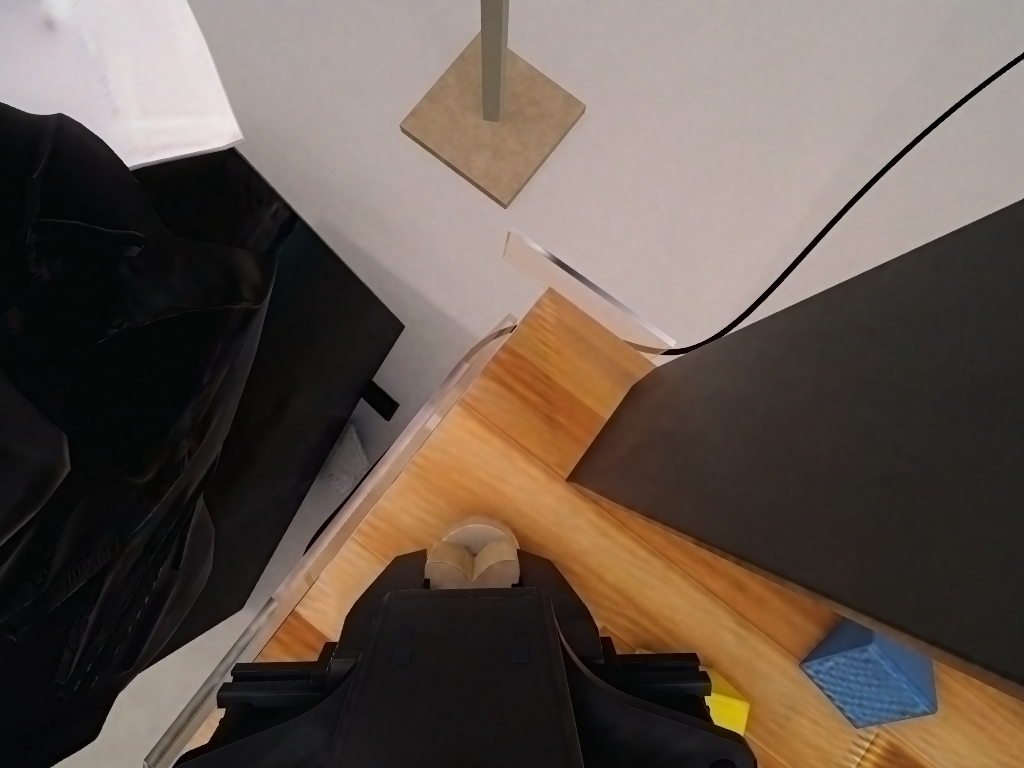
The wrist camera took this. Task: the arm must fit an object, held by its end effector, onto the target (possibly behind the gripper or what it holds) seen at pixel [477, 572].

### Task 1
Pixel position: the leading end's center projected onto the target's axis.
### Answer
(476, 575)
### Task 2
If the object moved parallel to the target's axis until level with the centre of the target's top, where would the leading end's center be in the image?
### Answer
(475, 578)
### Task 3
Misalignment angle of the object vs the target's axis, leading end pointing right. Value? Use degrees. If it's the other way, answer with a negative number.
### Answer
0
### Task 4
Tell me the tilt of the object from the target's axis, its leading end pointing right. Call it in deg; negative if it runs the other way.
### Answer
0
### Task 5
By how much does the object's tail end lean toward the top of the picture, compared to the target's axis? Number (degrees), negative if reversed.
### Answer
-4
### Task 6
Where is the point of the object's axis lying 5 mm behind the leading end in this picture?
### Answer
(474, 586)
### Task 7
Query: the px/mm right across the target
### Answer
3.3
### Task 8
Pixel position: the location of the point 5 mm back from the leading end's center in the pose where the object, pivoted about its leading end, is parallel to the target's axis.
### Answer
(474, 585)
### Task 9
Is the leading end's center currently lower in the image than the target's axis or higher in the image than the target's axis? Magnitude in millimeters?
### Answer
1.8 mm lower
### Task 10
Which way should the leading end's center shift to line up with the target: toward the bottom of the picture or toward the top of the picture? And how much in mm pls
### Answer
1.8 mm up
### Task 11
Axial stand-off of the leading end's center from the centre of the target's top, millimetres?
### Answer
Can't tell exactly when looking along the axis: about 0 to 12 mm. A look from the side would settle it.
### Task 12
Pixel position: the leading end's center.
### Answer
(474, 581)
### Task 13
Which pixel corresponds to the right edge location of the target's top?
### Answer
(524, 572)
